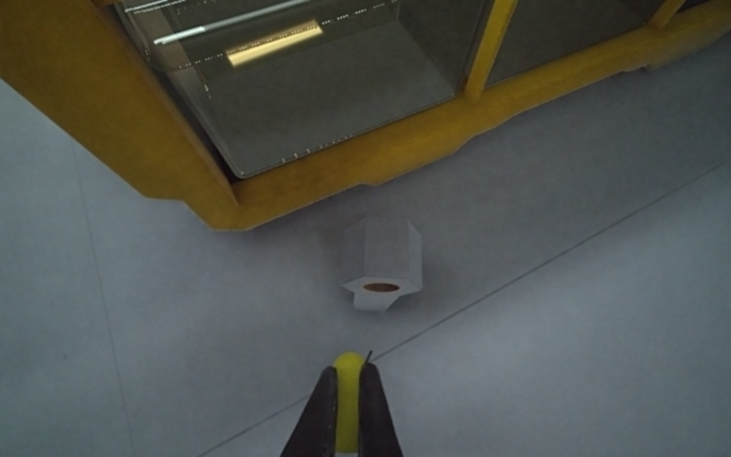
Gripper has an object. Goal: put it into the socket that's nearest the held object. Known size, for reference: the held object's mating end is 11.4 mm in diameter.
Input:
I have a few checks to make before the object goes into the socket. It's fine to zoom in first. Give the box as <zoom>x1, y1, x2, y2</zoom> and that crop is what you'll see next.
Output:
<zoom>270, 207, 520, 457</zoom>
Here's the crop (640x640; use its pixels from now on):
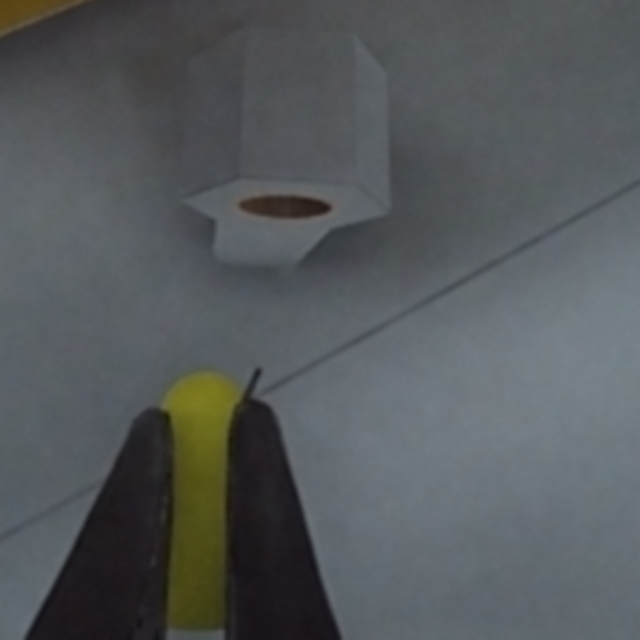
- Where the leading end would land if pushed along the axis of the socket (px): (217, 198)
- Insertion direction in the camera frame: [0.04, -0.91, 0.41]
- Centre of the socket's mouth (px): (285, 207)
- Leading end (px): (207, 372)

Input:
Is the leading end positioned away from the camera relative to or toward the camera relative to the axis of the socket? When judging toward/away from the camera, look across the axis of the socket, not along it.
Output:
Toward

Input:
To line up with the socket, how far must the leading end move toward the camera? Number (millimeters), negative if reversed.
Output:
-3.0
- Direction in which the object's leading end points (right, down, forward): [0.04, -0.95, 0.30]
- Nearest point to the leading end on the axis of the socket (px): (281, 377)
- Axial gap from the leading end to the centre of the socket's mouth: 20.9 mm

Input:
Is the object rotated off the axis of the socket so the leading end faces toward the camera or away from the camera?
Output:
Toward

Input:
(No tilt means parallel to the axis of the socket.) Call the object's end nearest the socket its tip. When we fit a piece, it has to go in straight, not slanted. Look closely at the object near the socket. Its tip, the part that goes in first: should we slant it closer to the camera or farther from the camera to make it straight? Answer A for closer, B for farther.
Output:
B
